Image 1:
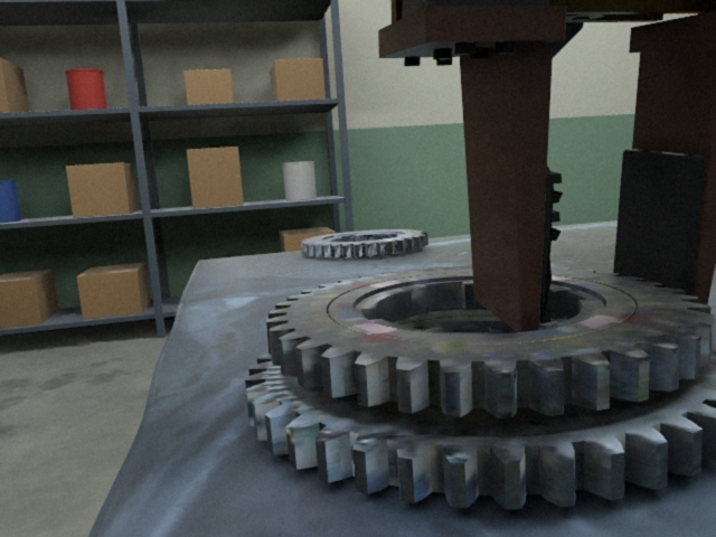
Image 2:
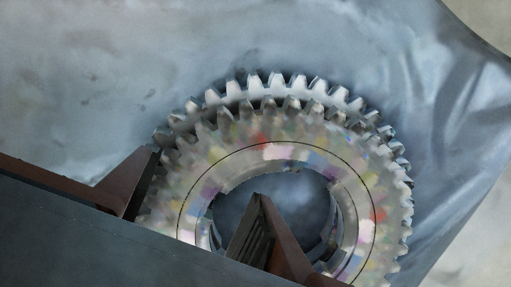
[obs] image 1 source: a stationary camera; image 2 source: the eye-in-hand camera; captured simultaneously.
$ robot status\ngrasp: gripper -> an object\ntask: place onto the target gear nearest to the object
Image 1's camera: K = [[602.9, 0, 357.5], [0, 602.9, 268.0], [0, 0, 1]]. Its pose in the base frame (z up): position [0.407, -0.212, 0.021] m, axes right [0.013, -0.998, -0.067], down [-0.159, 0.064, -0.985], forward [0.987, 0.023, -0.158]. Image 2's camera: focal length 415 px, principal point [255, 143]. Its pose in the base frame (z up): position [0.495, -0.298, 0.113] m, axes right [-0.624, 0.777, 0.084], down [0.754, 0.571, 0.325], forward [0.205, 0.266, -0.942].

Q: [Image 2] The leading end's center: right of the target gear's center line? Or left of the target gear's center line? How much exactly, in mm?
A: 0.4 mm left
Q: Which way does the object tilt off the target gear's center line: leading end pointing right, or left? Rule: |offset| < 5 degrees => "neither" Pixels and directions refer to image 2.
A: neither
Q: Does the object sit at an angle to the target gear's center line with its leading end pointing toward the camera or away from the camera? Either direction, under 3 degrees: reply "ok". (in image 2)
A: ok
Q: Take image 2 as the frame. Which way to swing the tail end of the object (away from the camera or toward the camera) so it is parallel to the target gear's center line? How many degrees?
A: 1 degree away
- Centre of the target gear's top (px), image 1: [475, 351]
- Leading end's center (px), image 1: [475, 338]
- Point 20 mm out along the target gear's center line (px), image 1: [472, 267]
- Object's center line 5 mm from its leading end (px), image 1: [475, 318]
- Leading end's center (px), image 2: [274, 223]
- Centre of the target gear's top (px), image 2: [274, 218]
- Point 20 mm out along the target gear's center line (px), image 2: [282, 248]
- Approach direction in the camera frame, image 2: [-0.08, -0.33, 0.94]
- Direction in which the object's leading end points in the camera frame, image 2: [-0.09, -0.31, 0.95]
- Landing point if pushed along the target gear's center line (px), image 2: [273, 219]
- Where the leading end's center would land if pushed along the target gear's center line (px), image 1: [476, 350]
